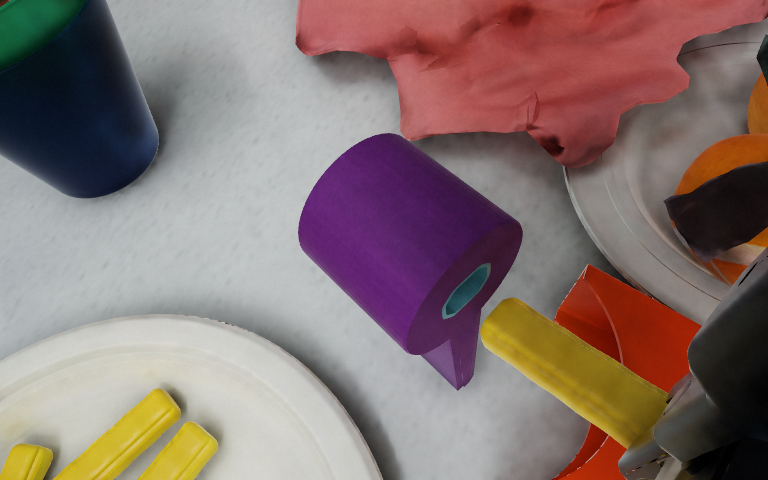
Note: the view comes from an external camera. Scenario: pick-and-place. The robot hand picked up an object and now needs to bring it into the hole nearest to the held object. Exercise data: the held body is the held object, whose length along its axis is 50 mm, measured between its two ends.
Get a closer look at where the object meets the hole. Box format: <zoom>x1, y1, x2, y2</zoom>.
<zoom>380, 140, 720, 480</zoom>
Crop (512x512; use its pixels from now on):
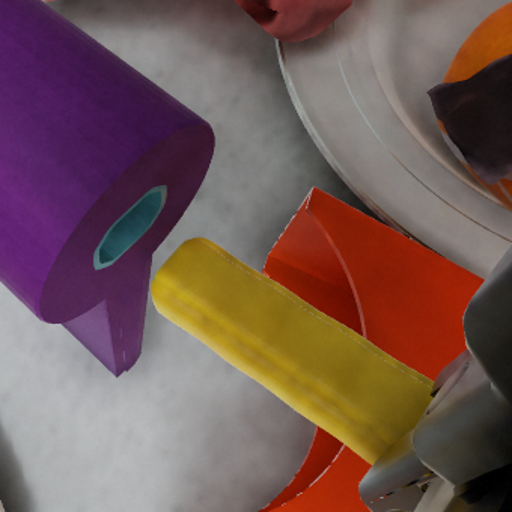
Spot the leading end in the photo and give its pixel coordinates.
[170, 266]
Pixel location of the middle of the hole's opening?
[130, 227]
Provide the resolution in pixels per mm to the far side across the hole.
2.0
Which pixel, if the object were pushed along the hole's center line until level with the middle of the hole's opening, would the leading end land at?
[131, 233]
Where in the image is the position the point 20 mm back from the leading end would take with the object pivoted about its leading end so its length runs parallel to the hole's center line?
[278, 359]
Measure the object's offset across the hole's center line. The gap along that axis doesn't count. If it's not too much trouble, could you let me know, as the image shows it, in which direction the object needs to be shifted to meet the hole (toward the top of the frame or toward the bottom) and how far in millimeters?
Toward the top of the frame, 1 mm
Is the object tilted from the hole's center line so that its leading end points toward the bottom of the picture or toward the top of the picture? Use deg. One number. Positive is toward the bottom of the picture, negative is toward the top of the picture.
6
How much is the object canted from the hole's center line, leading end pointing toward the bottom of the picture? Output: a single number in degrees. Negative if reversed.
6
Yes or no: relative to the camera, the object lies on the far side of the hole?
Yes
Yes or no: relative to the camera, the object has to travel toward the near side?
Yes
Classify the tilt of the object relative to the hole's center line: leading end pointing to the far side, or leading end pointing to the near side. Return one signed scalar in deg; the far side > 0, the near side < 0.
7
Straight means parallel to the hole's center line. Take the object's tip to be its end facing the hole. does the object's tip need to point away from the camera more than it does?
no
